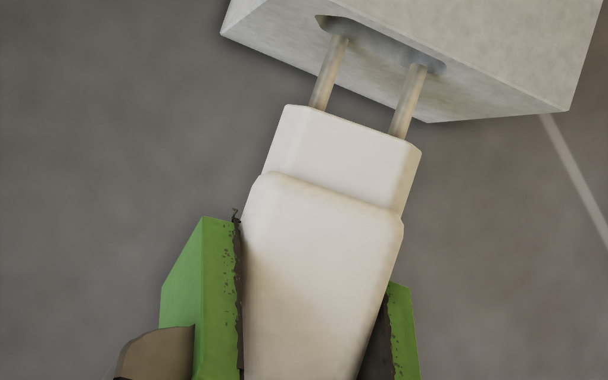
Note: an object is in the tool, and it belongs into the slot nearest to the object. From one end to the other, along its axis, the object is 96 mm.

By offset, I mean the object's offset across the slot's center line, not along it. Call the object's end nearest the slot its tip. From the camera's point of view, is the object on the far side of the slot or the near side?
The far side

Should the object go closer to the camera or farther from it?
Closer
